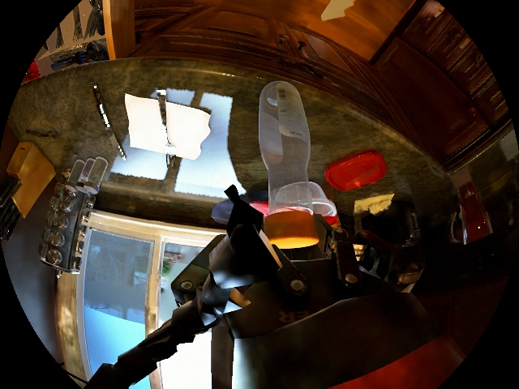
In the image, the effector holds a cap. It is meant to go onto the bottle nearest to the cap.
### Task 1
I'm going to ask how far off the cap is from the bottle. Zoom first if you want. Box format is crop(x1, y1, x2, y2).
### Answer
crop(230, 170, 330, 270)
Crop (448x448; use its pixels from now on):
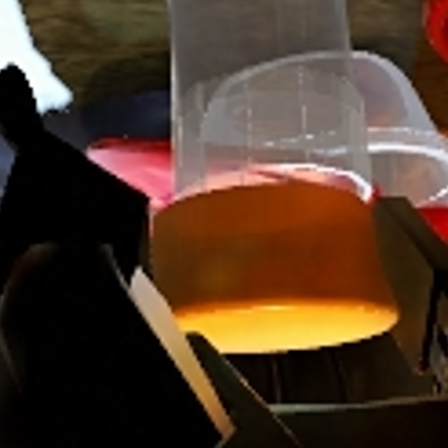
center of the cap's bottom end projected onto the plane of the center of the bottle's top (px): [260, 206]
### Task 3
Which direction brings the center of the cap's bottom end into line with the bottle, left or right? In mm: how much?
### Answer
2.7 mm right
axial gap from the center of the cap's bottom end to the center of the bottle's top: 2.9 mm
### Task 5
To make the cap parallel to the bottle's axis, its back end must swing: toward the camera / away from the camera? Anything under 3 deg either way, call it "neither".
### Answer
neither
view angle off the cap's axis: 73 deg
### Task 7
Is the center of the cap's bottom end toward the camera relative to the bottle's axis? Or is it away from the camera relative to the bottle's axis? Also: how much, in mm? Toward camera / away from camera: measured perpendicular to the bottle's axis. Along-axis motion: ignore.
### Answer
Can't tell exactly from this view: probably between 3.0 mm toward and 7.0 mm away. A closer look or another angle would help.
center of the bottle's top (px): [273, 201]
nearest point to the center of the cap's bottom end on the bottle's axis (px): [274, 215]
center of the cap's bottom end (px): [261, 220]
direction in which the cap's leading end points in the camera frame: [0.00, -0.90, 0.43]
